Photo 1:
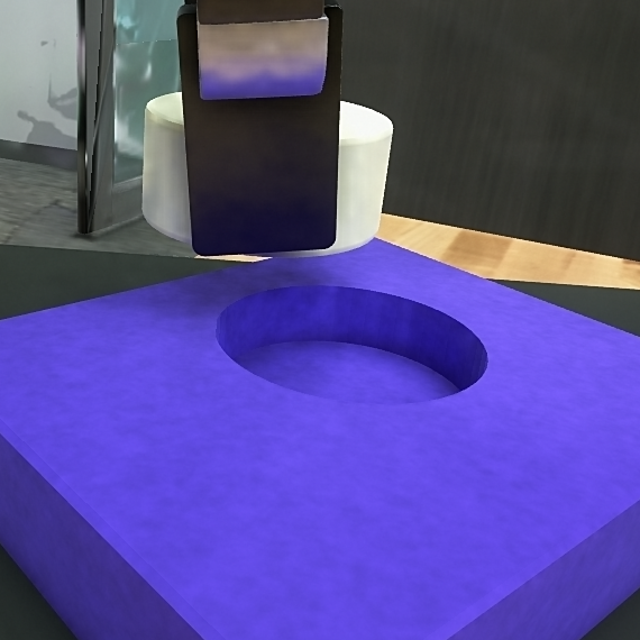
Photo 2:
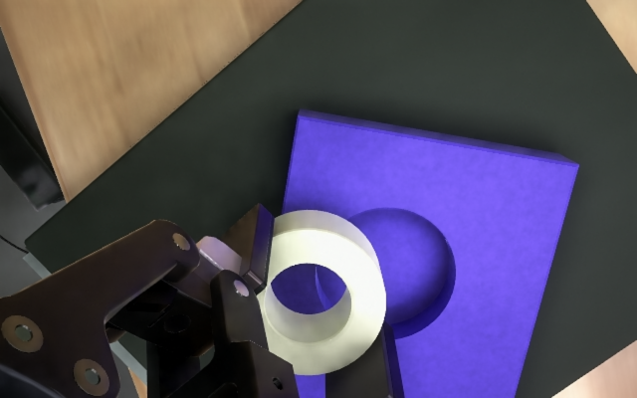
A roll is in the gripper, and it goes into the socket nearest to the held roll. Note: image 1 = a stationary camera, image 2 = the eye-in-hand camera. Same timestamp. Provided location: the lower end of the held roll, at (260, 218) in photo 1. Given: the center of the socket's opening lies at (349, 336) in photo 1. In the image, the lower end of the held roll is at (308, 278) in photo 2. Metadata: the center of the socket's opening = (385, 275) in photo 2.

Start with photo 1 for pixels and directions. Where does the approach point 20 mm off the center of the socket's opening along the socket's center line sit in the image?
(363, 224)
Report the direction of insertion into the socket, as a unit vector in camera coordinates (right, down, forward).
[-0.06, 0.93, 0.37]
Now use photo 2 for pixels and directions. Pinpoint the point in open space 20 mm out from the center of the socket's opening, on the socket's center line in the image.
(391, 300)
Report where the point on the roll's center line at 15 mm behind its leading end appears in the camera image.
(307, 297)
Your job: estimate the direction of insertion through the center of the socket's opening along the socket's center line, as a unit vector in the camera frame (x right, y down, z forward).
[0.01, -0.25, 0.97]
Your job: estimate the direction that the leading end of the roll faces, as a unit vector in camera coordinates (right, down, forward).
[0.01, -0.25, 0.97]
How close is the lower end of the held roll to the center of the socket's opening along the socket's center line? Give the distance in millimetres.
14.0 mm
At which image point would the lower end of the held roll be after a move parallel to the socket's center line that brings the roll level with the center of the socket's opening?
(310, 262)
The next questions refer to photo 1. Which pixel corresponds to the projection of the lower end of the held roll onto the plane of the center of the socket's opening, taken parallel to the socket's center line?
(254, 287)
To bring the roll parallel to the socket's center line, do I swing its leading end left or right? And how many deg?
0 deg
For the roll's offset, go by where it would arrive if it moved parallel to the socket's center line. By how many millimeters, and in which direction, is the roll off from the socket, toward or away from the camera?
17.5 mm away from the camera
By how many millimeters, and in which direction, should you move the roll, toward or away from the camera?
17.5 mm toward the camera
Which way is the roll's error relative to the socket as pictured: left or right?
Left
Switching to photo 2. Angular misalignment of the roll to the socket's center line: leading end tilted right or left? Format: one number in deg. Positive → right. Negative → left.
0
